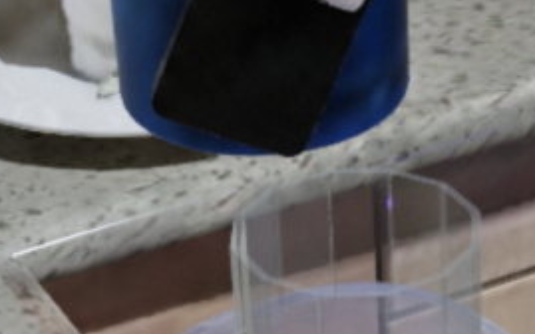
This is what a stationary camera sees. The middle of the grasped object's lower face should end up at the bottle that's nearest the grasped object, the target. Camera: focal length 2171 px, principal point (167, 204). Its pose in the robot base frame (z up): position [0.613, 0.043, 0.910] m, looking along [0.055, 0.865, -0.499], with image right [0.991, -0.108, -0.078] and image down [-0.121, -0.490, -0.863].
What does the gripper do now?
Move the grasped object 12 mm right and 16 mm towards the camera. Then guide it straight on.

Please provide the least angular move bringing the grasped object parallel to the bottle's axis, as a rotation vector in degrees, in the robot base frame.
[-2, 0, 0]

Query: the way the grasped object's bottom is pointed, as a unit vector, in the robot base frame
[0.00, 0.03, -1.00]

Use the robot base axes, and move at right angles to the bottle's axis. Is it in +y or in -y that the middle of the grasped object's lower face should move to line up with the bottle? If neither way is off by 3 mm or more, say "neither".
-y

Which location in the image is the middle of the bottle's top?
(354, 229)

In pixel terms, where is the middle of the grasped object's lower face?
(264, 89)

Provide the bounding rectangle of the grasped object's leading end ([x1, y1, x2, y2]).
[121, 24, 408, 161]

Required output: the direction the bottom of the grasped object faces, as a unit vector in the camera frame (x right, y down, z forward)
[0.07, 0.85, 0.52]

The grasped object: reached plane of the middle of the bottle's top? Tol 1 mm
no

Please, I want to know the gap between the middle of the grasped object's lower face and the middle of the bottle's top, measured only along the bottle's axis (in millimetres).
15 mm

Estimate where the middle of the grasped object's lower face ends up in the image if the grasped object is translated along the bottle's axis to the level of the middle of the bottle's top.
(270, 178)
